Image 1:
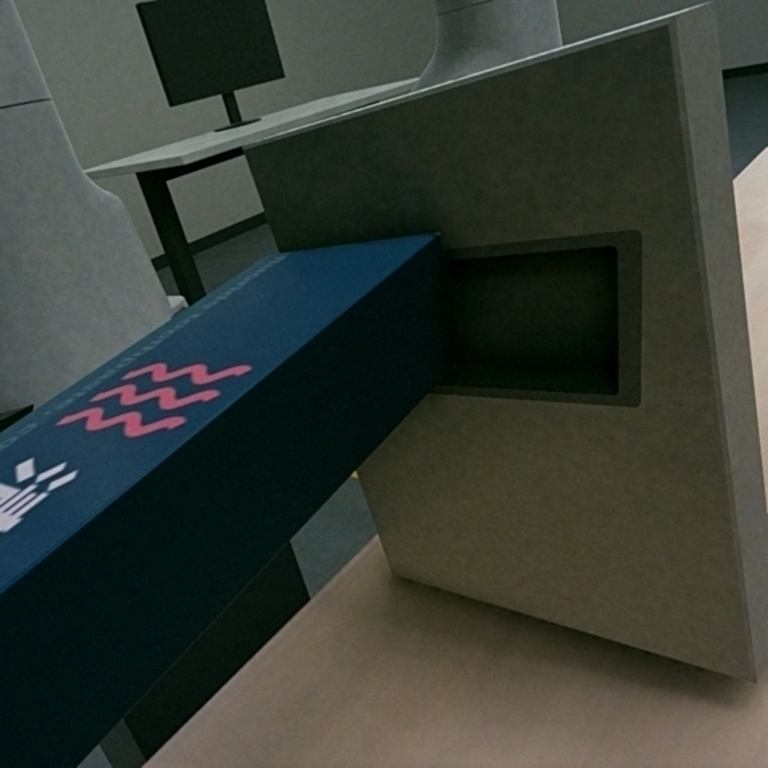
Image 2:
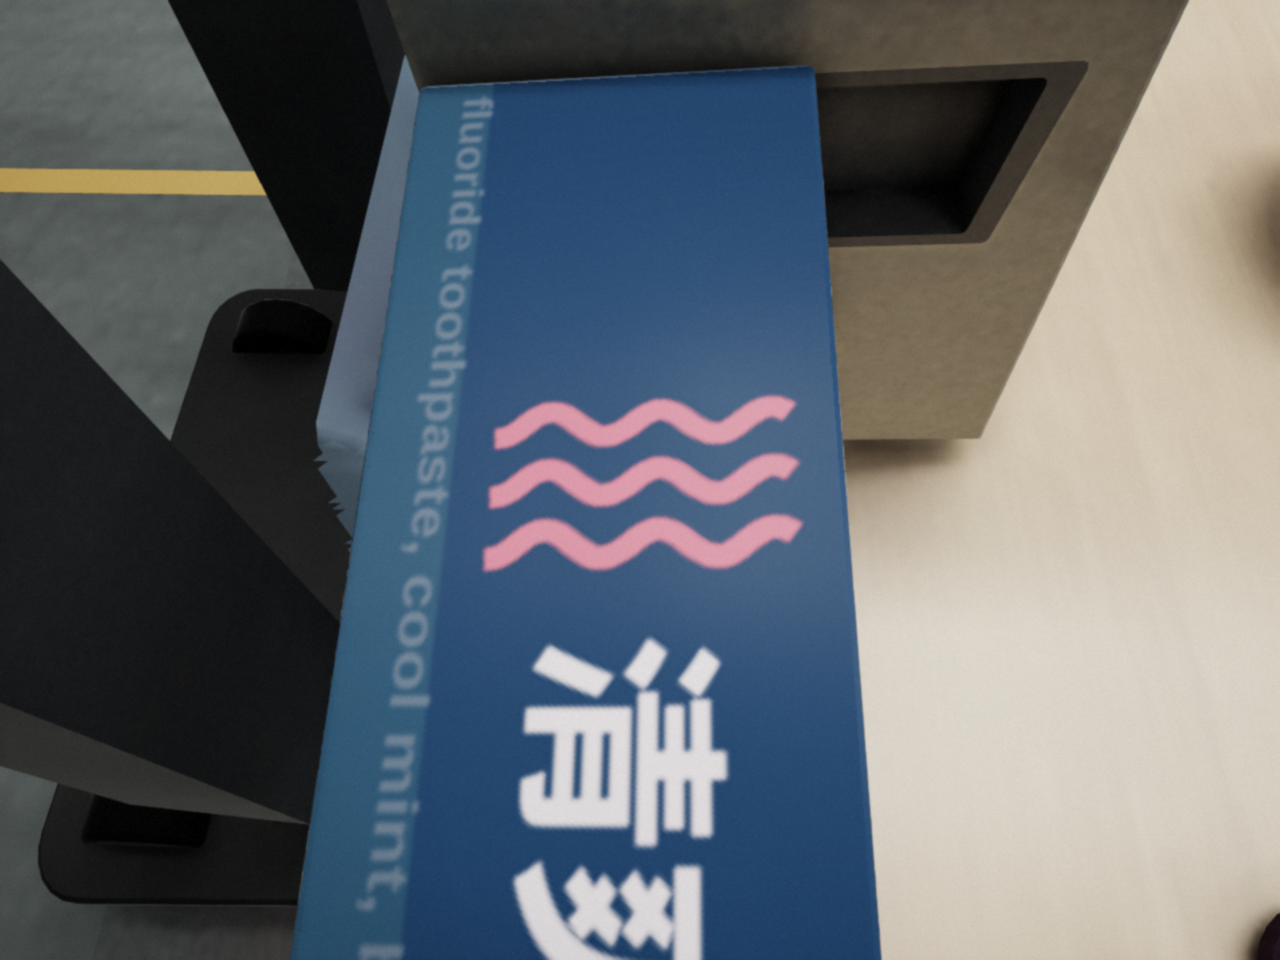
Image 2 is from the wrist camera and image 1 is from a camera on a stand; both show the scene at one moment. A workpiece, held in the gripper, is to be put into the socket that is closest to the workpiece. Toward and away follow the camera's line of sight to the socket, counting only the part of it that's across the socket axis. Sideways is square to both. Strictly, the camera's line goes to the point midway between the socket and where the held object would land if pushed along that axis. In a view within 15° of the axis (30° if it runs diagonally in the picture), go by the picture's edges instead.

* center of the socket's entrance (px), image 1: [491, 326]
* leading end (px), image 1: [360, 301]
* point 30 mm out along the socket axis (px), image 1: [403, 395]
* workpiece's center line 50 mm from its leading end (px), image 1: [194, 429]
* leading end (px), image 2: [609, 152]
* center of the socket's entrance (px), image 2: [821, 169]
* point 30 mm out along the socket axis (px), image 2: [833, 328]
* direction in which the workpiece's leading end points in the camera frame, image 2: [0.03, -0.92, 0.40]
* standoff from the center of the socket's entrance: 3 mm
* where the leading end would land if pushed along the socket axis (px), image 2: [610, 136]
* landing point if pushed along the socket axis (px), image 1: [369, 296]

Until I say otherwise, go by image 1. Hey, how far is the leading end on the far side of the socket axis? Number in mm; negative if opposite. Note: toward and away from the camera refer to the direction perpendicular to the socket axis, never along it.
+25

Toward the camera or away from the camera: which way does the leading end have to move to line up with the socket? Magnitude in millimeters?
toward, 25 mm

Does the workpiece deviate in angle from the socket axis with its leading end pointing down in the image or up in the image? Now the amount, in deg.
up, 5°

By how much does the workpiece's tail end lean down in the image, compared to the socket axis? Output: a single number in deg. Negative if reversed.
+5

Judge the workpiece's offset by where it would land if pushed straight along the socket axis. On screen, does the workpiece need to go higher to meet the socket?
No

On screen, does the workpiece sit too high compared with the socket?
Yes

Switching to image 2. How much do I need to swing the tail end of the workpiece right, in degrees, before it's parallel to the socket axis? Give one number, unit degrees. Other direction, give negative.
-1
